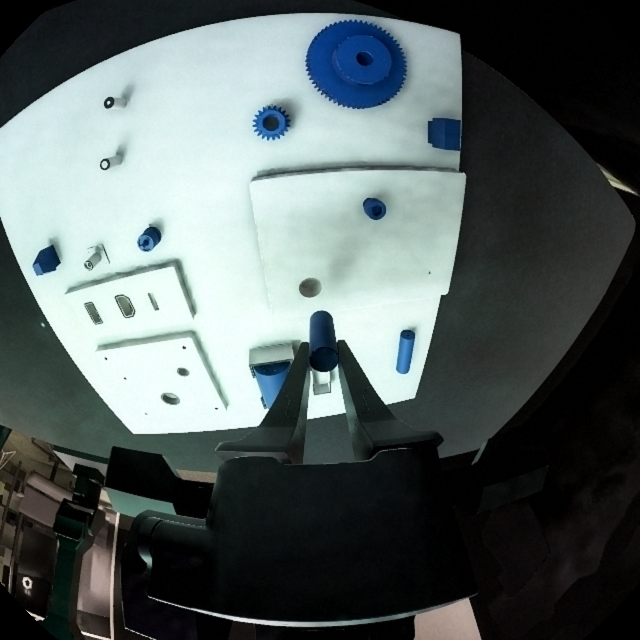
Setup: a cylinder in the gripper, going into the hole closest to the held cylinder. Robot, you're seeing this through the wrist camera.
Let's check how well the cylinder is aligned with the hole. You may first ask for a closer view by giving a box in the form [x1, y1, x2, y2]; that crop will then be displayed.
[210, 250, 370, 410]
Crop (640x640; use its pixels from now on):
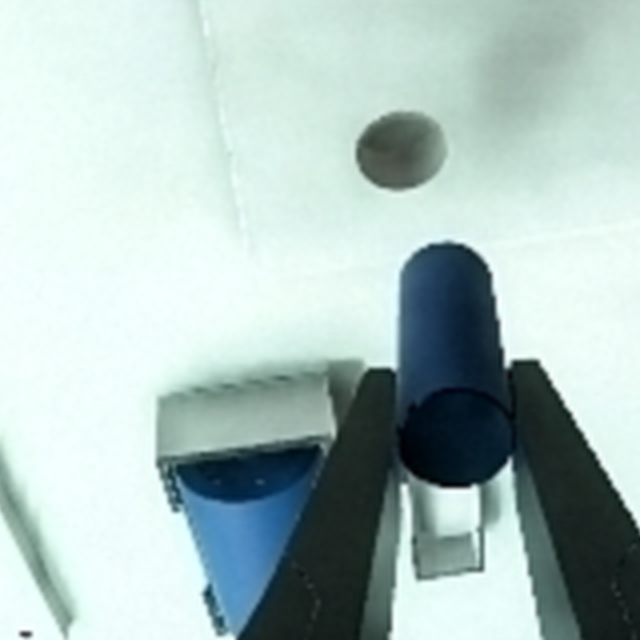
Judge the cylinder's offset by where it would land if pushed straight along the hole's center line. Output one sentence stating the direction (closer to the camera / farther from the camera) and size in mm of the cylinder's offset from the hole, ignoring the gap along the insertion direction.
The cylinder is 12 mm farther from the camera.
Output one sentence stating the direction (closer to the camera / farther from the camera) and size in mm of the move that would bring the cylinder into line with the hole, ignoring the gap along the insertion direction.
Move it 12 mm closer to the camera.
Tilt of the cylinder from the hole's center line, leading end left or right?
right
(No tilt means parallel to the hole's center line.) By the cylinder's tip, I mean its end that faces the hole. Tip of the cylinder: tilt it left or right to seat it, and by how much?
Left by 5°
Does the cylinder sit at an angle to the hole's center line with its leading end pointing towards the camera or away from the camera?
away
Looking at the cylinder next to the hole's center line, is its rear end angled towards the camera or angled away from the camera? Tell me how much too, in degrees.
towards, 14°
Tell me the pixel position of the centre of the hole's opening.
(402, 151)
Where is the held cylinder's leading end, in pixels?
(445, 283)
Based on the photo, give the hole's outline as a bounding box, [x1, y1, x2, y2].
[356, 111, 448, 190]
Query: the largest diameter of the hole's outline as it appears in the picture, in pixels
92 px
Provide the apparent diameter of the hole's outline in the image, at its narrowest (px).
78 px
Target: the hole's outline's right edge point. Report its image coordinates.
(447, 139)
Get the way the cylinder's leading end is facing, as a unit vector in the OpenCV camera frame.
[-0.02, -0.42, 0.91]
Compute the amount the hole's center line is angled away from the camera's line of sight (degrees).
32°
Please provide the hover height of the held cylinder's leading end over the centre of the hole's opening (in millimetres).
25 mm
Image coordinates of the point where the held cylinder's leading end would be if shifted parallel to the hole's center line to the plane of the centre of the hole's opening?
(423, 202)
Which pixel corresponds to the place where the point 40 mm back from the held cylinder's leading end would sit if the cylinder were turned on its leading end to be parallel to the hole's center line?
(490, 451)
